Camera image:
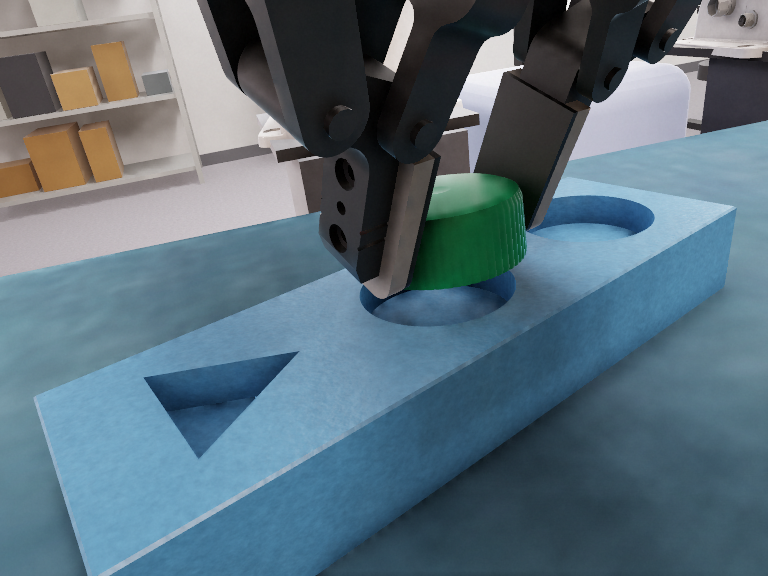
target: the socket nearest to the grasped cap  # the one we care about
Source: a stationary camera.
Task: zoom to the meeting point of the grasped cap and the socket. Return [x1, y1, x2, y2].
[260, 140, 580, 460]
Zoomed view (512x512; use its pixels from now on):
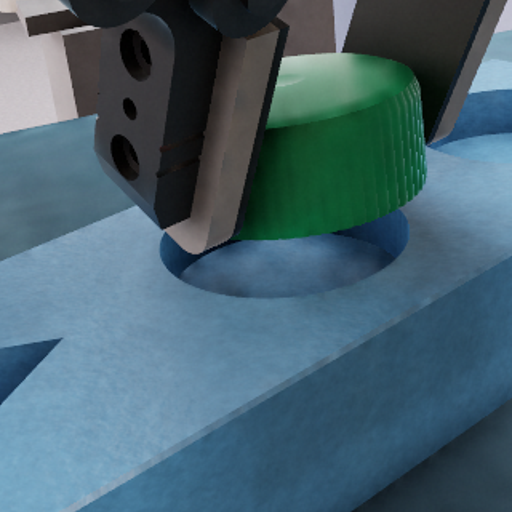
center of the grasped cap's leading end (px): (295, 186)
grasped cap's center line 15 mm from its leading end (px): (283, 98)
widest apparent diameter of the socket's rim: 251 px
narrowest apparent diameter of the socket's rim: 114 px
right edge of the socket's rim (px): (408, 222)
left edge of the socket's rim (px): (159, 244)
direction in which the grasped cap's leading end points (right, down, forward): [0.16, 0.91, 0.39]
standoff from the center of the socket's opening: 1.0 cm
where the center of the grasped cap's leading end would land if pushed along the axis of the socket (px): (300, 240)
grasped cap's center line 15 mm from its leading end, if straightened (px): (288, 99)
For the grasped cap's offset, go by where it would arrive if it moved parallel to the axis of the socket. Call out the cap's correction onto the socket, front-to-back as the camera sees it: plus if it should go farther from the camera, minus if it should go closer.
+3 mm
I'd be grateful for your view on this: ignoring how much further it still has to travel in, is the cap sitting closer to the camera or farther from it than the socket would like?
closer
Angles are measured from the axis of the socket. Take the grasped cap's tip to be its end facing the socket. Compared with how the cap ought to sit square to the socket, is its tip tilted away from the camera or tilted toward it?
Toward it
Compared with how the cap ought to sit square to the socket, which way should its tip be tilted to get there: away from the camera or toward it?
Away from the camera
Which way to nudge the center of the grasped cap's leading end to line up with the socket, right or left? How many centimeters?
left, 0.3 cm
